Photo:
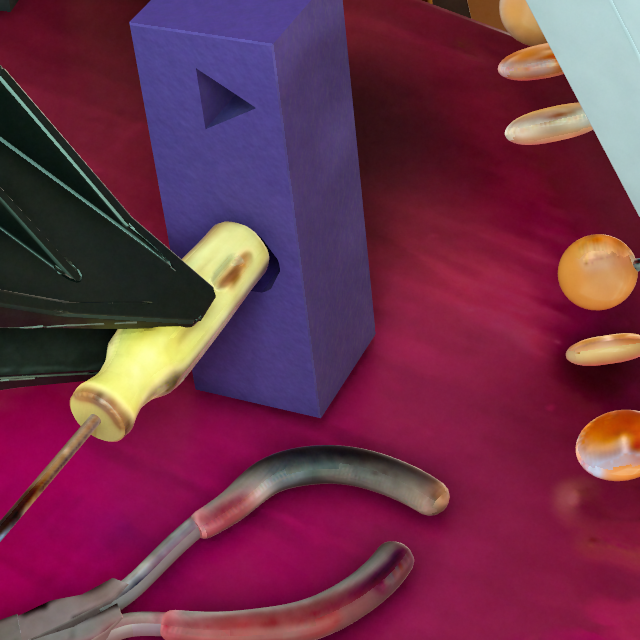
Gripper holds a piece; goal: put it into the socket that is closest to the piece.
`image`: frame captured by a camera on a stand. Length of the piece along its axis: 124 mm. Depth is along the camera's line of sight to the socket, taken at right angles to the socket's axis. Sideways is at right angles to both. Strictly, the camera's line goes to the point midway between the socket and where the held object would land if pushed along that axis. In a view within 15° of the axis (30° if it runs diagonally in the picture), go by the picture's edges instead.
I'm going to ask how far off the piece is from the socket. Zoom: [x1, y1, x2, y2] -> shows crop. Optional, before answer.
[60, 80, 400, 420]
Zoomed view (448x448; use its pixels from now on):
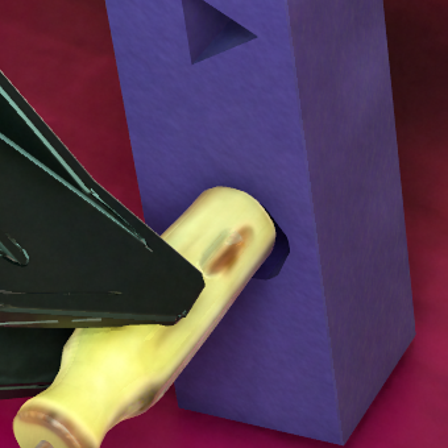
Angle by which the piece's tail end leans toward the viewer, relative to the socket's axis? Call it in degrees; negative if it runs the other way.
-5.0
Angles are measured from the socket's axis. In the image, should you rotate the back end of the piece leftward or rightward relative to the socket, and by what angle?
Rightward, 2.1°
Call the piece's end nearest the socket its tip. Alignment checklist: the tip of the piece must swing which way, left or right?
left
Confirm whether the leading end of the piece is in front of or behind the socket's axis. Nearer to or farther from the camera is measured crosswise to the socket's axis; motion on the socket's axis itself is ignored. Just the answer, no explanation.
In front
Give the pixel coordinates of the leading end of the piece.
(239, 219)
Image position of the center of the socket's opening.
(241, 236)
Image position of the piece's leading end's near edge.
(257, 196)
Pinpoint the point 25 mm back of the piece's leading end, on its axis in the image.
(171, 299)
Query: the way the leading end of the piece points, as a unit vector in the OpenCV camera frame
[0.48, -0.62, 0.62]
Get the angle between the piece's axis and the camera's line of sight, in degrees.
51.1
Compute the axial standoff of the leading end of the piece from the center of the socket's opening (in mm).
1.7
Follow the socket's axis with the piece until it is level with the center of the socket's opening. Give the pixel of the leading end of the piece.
(243, 214)
